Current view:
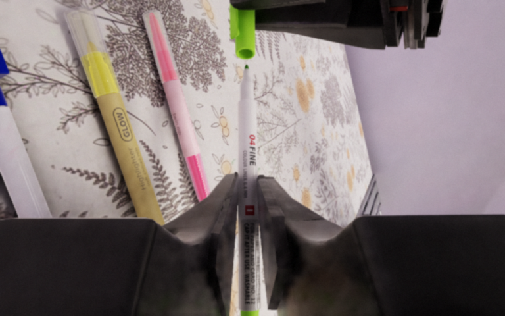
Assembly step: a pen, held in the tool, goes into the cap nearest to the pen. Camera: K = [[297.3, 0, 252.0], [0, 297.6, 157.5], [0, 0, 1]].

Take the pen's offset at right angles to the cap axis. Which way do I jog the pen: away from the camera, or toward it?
toward
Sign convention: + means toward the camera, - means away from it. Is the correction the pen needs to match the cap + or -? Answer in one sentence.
The correction is +.
